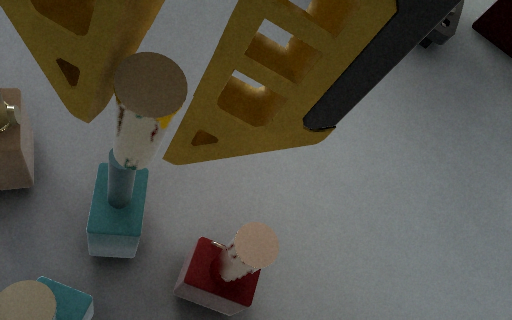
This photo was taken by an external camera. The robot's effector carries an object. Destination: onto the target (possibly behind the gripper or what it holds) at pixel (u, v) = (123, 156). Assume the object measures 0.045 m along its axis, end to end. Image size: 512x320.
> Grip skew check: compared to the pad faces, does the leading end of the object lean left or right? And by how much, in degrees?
0 degrees

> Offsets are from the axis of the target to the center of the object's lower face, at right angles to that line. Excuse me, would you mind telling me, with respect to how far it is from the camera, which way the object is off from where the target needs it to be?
Too near the camera

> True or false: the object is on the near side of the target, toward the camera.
True

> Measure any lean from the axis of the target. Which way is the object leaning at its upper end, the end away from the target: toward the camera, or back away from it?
Toward the camera

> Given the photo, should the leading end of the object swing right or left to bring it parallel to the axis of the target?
right

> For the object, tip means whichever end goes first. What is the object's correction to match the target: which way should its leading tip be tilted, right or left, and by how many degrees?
Right, 2 degrees

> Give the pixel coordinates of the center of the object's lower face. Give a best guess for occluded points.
x=134, y=150

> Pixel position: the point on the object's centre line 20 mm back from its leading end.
x=140, y=126

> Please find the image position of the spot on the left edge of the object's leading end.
x=113, y=147

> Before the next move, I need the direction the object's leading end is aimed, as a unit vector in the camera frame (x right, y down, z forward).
[-0.35, 0.28, 0.90]

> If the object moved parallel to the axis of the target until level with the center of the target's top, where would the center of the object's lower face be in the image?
x=132, y=167

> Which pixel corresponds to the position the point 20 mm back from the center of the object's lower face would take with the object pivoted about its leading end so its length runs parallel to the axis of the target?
x=140, y=114
